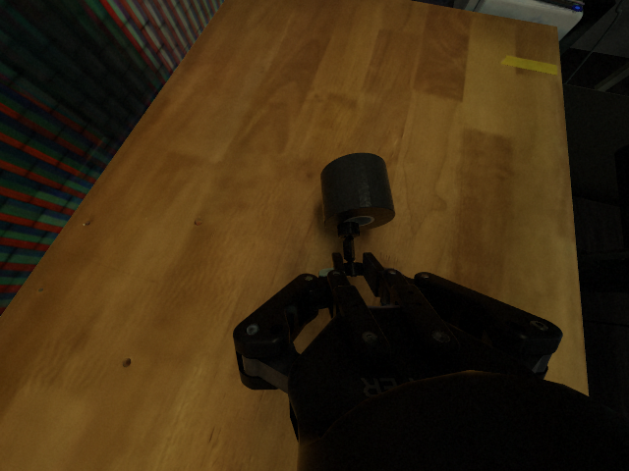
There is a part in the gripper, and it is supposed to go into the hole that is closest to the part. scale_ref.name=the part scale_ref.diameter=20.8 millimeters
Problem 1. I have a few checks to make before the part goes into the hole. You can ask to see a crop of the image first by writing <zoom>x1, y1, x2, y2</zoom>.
<zoom>300, 190, 400, 290</zoom>
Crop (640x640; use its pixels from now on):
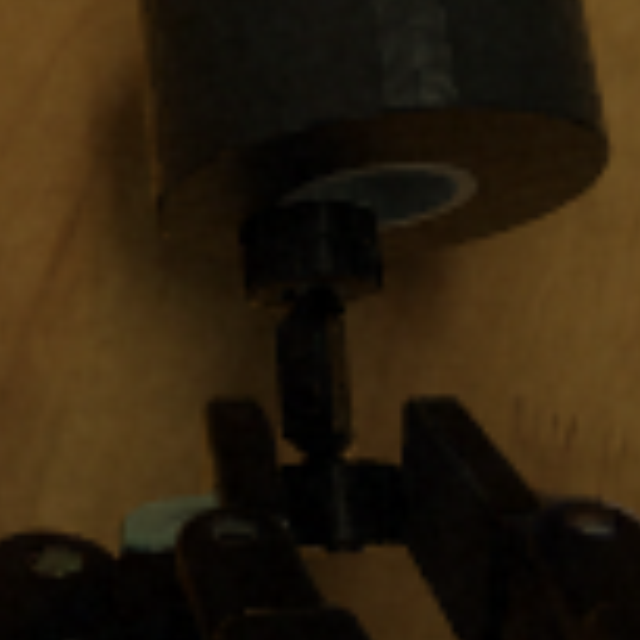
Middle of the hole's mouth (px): (374, 200)
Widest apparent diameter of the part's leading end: 139 px
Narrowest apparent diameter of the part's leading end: 44 px
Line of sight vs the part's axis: 71°
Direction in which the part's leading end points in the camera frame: [-0.03, -0.96, 0.28]
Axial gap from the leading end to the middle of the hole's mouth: 1.3 mm
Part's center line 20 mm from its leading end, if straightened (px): (321, 350)
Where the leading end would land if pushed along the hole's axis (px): (305, 212)
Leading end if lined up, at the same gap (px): (376, 209)
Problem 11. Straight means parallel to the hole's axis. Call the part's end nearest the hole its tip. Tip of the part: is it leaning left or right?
Right.
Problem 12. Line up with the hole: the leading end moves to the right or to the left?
Right
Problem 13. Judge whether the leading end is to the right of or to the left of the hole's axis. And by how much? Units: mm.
10.3 mm left
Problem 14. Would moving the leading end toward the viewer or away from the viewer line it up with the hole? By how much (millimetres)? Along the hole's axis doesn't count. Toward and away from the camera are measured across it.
Can't tell exactly from this view: somewhere between 3.0 mm toward and 9.0 mm away. I'd look again from closer, or from another side.
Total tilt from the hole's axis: 2°
